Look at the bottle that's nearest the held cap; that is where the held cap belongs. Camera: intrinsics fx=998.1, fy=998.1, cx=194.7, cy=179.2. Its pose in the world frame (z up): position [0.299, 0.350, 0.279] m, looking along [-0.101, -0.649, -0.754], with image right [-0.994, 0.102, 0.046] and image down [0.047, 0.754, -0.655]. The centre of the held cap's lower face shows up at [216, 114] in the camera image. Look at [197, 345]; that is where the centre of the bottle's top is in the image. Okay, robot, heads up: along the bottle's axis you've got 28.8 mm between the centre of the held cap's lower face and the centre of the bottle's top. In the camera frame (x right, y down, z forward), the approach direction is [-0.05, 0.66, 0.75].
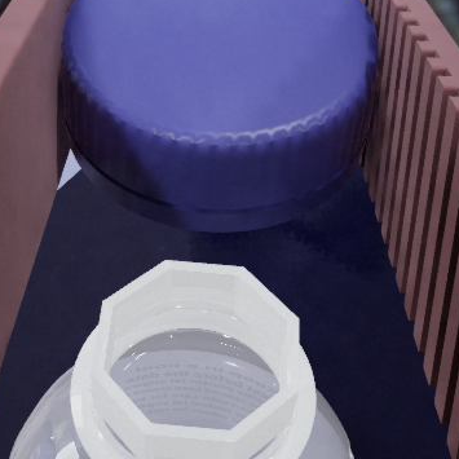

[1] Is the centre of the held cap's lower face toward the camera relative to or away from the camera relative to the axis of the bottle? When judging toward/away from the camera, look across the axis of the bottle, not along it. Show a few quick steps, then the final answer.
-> Bottom at [216, 114], bottle at [197, 345]
Gap along the axis ≈ 28.8 mm
Pushed straight on, it lands at [202, 275]
Its miss has a component of 69.6 px away from the camera
Scale that way ≈ 6.83 px/mm
Offset = 69.6 / 6.83 = 10.2 mm
Answer: Away
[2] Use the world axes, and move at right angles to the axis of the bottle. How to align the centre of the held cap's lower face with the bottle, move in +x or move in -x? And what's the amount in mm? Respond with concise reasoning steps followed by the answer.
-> Move right ≈ 0.2 mm, along [-0.98, 0.18, 0.00]
Move away from the camera ≈ -10.2 mm, along [-0.18, -0.98, 0.00]
x: 0.2 × -0.98 + -10.2 × -0.18 = 1.6 mm
Answer: +x, 1.6 mm
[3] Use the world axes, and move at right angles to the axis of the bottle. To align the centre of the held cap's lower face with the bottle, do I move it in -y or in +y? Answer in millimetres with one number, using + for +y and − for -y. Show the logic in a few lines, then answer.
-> Move right ≈ 0.2 mm, along [-0.98, 0.18, 0.00]
Move away from the camera ≈ -10.2 mm, along [-0.18, -0.98, 0.00]
y: 0.2 × 0.18 + -10.2 × -0.98 = 10.0 mm
Answer: 10.0
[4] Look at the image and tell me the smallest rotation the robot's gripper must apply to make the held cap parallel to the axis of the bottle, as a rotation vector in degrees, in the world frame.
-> [0, -1, 0]
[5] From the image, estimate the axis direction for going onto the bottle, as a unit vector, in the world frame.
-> [0.00, 0.00, -1.00]
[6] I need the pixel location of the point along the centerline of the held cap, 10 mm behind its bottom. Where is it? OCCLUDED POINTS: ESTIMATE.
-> [220, 41]
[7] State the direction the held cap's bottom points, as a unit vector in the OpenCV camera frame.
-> [-0.02, 0.66, 0.75]
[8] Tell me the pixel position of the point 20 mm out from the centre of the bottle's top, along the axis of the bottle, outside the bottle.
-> [206, 243]
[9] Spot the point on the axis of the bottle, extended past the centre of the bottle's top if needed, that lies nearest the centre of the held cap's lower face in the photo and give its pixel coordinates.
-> [211, 188]
